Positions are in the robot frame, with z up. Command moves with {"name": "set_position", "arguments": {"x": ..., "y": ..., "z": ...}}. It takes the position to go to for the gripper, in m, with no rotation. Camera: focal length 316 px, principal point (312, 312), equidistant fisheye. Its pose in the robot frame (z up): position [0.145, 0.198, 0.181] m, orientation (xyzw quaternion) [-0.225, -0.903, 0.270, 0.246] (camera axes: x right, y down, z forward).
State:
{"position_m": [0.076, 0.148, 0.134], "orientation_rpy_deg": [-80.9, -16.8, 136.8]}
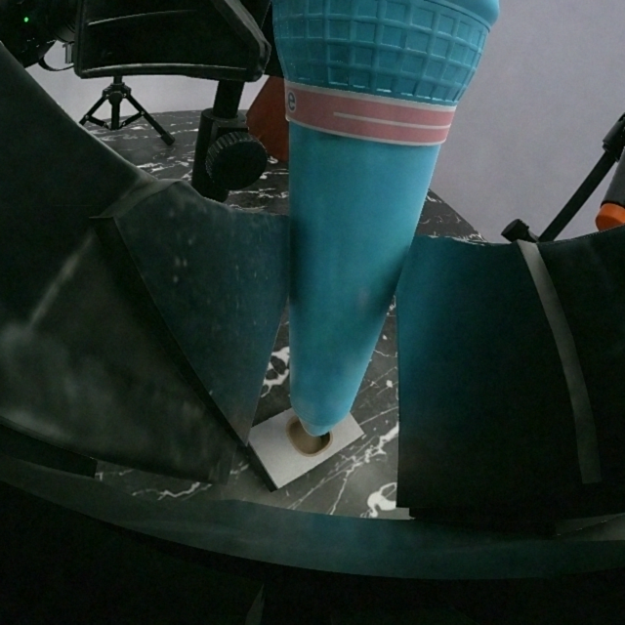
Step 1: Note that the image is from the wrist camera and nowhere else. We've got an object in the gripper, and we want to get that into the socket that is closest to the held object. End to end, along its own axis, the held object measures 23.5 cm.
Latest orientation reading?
[-80.9, -16.8, 136.8]
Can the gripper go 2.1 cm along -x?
{"name": "set_position", "arguments": {"x": 0.055, "y": 0.148, "z": 0.134}}
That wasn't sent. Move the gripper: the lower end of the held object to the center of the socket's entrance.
{"name": "set_position", "arguments": {"x": 0.078, "y": 0.150, "z": 0.124}}
